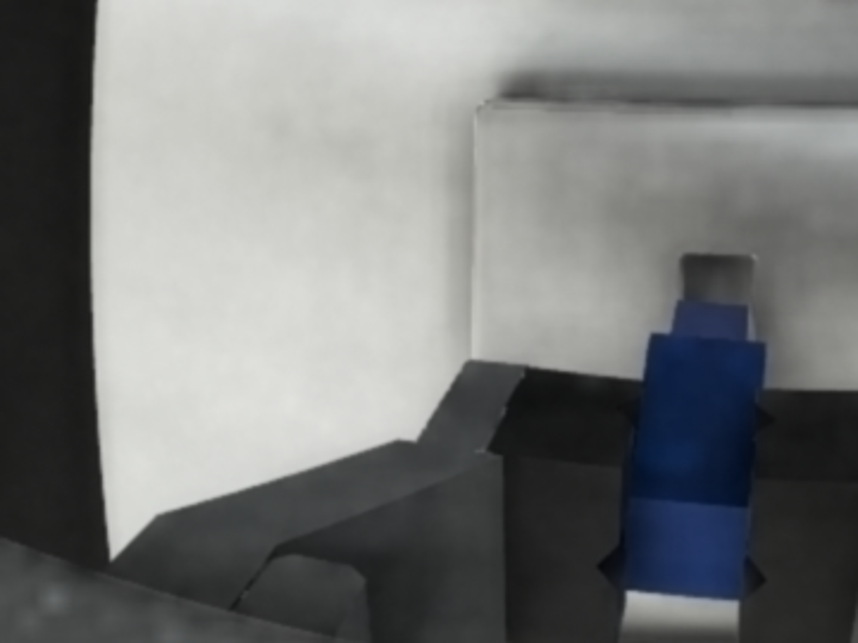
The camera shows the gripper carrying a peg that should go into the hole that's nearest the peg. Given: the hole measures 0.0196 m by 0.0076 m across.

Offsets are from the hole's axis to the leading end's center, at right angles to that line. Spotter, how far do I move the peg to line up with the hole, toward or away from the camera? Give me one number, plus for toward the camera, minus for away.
+2.5 mm

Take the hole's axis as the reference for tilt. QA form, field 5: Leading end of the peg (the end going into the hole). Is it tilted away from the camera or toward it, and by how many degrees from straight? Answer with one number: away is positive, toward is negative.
-15°

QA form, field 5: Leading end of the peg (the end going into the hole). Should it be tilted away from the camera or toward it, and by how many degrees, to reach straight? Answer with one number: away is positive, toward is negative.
15°

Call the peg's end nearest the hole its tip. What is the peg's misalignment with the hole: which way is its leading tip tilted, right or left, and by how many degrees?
Right, 2 degrees

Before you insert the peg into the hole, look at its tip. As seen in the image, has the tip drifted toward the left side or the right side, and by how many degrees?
The right side, 2 degrees

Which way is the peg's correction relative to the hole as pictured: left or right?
Right

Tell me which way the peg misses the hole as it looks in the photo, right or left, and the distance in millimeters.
Left, 0.8 millimeters

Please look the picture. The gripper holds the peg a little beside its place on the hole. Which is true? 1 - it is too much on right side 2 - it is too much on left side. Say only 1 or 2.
2

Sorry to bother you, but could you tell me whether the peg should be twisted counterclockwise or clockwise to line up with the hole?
Counterclockwise

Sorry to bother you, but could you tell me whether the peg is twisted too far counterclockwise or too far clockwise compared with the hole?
Clockwise
